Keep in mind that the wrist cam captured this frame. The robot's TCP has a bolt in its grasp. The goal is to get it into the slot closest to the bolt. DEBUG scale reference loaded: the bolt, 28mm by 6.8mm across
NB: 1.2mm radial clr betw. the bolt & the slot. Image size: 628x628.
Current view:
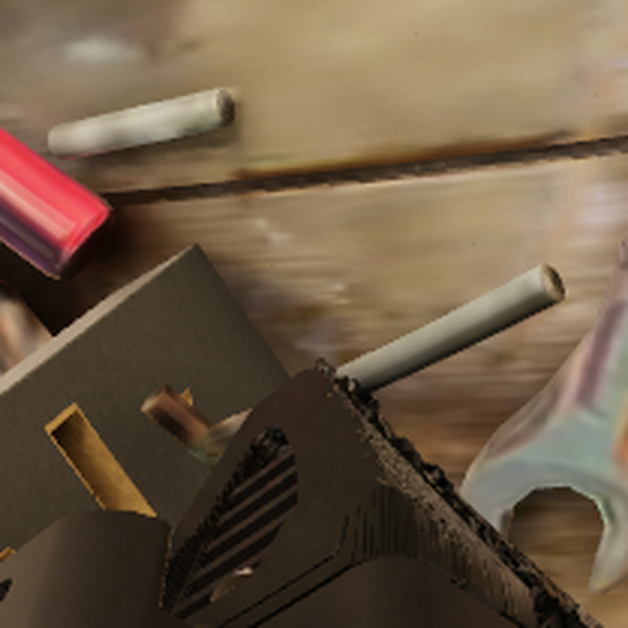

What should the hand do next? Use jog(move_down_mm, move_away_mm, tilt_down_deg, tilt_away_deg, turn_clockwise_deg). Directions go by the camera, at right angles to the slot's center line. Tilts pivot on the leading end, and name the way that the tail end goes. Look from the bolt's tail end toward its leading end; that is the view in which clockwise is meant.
jog(-0.2, -7.3, 0, 7, 15)
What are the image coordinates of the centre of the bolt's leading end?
(198, 448)
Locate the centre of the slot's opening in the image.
(108, 483)
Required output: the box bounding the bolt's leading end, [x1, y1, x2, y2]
[137, 392, 255, 502]
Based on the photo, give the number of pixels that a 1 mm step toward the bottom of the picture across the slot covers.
5.1
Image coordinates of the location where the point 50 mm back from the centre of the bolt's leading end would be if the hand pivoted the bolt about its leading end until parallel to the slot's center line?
(414, 352)
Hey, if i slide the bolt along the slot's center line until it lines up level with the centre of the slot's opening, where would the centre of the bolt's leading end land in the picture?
(134, 474)
